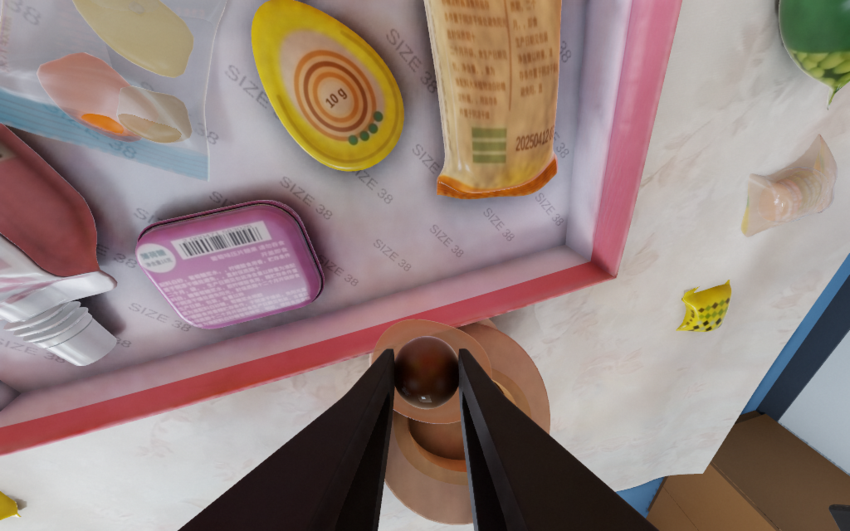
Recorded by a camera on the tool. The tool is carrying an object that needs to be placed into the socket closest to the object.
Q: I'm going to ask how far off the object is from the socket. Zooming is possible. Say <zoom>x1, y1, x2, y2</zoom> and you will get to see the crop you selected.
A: <zoom>200, 171, 560, 531</zoom>
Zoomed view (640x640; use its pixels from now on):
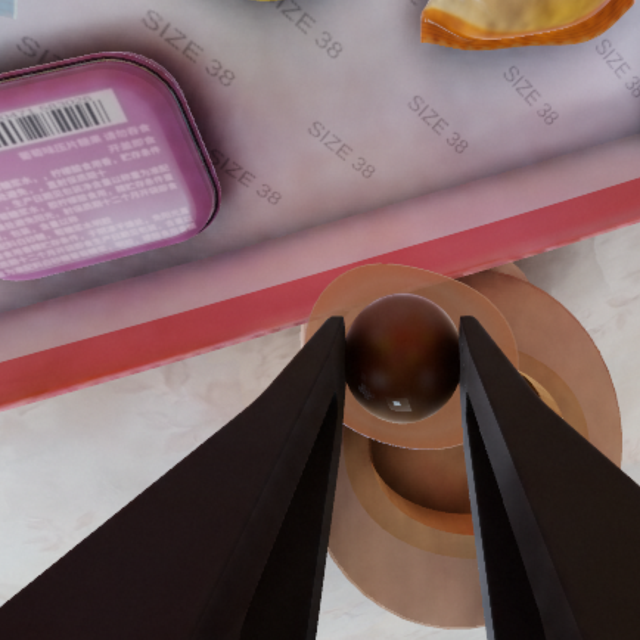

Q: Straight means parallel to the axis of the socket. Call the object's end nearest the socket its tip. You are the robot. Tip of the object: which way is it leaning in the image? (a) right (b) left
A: a

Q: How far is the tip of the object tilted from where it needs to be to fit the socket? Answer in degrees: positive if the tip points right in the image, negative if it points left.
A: +11°

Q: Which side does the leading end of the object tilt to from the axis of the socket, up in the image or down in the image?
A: Down

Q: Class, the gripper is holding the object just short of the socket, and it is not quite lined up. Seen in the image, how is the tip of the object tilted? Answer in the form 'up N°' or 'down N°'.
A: down 6°

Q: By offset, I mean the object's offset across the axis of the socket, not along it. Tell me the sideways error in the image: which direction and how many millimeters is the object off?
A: Left, 17 mm

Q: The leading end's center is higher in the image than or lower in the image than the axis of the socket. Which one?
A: Higher

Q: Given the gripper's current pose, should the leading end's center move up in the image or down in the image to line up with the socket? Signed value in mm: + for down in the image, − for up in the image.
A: 24
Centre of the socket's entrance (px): (471, 438)
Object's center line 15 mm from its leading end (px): (410, 352)
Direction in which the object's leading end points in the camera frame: [0.02, 0.29, 0.96]
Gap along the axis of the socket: 10 mm
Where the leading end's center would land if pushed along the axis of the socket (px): (402, 341)
